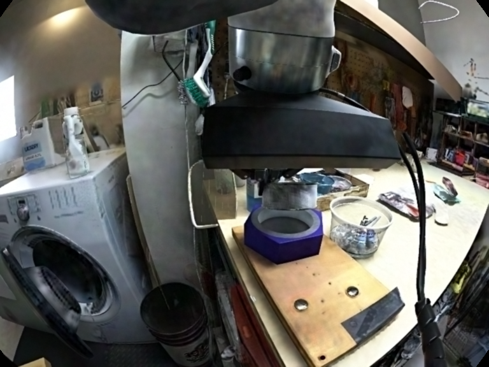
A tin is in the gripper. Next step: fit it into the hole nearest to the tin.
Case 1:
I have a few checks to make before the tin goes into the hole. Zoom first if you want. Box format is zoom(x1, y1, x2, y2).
zoom(210, 150, 330, 270)
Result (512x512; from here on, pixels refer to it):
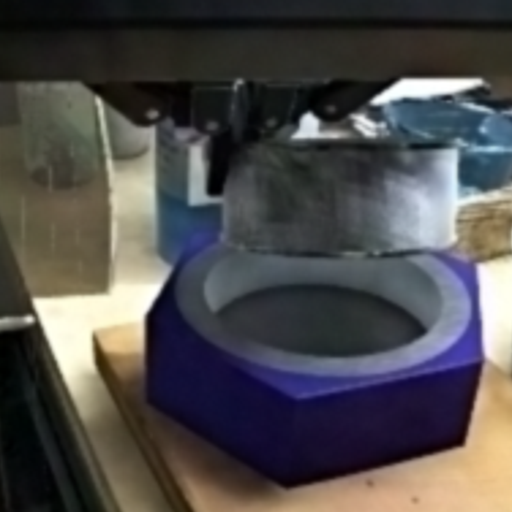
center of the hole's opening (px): [324, 290]
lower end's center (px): [338, 239]
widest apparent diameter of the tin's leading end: 236 px
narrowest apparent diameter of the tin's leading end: 35 px
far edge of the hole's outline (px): [329, 237]
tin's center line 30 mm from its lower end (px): [340, 155]
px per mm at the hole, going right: 2.8
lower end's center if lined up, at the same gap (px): [328, 245]
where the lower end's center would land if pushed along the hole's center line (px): [334, 284]
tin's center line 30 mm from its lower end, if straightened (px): [345, 161]

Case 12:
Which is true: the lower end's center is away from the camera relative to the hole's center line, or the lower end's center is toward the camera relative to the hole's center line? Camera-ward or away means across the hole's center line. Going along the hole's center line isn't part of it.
away

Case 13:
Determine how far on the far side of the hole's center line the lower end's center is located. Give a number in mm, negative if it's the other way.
+4.8

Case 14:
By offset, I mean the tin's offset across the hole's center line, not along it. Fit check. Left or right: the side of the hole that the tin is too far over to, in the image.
Right

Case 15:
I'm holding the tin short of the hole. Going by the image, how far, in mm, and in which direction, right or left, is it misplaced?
3.4 mm, right

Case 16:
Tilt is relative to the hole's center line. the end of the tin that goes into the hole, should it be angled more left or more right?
left

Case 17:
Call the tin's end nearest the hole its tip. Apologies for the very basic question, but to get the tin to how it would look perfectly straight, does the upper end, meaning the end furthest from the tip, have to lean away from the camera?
No

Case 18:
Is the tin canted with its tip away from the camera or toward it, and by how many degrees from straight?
Tip toward the camera, 18°
